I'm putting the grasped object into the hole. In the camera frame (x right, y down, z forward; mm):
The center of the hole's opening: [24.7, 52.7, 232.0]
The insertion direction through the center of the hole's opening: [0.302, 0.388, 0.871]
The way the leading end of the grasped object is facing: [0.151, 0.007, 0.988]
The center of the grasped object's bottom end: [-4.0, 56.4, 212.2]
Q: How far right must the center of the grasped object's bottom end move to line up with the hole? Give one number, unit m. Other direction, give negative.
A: 0.022

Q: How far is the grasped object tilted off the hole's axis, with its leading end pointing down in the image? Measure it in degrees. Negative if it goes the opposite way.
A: -23

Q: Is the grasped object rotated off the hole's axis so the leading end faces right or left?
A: left

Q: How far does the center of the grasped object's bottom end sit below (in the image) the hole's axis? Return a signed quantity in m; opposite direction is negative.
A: 0.011
